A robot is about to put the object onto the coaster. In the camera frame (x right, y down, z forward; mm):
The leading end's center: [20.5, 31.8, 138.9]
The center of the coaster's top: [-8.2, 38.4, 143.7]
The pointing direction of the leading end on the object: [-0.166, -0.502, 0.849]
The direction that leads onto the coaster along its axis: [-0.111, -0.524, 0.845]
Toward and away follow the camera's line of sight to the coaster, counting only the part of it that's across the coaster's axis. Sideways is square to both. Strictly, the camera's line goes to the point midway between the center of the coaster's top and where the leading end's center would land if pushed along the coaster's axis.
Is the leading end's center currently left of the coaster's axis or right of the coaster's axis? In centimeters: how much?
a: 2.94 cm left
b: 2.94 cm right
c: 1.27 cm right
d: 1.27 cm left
b

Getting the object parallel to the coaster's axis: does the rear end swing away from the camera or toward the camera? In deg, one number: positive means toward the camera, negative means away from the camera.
-1

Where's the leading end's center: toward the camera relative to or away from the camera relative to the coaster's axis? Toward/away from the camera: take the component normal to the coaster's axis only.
Toward

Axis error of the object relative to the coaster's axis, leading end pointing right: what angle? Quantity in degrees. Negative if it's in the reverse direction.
-3
